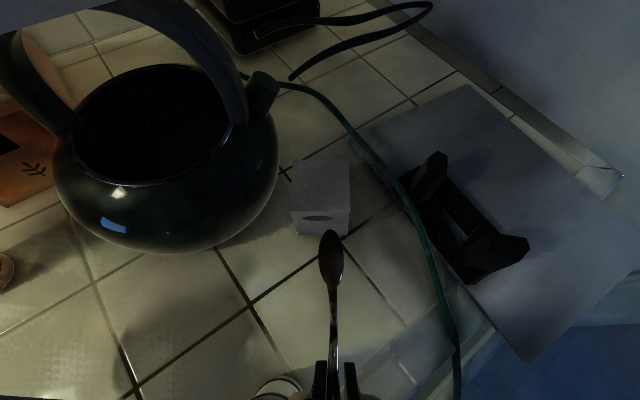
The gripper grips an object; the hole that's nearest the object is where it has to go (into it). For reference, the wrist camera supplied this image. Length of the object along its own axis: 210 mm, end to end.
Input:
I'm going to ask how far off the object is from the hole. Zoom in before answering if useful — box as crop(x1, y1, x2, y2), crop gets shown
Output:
crop(270, 200, 420, 350)
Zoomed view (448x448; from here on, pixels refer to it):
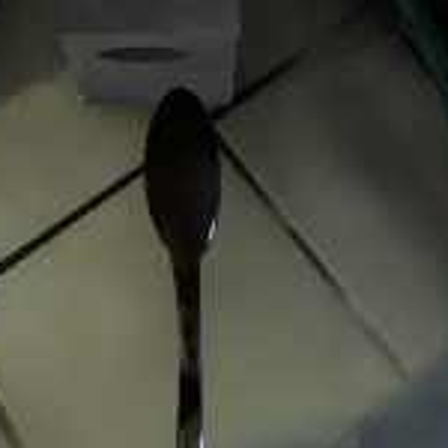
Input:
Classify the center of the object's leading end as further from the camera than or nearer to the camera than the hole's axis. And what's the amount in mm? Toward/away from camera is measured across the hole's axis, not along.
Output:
Hard to tell from this view: probably between 4.0 mm nearer and 7.0 mm further. I'd look again from closer, or from another side.
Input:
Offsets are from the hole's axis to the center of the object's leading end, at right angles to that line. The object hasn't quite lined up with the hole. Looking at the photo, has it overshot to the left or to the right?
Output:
It has overshot to the right.
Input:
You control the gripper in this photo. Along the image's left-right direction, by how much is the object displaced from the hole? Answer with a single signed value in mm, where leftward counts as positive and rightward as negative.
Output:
-12.1 mm
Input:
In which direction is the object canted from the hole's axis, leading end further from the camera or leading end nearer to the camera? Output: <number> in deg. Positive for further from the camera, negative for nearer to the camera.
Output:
18
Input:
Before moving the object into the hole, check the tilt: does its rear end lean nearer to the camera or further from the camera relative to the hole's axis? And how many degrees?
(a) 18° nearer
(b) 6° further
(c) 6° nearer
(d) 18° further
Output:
a
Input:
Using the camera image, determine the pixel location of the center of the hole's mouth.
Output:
(142, 54)
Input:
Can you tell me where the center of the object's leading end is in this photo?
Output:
(180, 87)
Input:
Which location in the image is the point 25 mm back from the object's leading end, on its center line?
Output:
(182, 154)
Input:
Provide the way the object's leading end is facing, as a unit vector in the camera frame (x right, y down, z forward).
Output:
[0.00, -0.71, 0.70]
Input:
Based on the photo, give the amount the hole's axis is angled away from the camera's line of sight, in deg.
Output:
68
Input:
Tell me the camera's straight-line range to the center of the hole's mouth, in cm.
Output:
26.2 cm
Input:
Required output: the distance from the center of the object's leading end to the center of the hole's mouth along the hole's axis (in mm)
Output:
9.5
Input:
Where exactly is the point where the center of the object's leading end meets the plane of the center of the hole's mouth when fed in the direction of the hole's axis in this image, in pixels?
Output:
(180, 59)
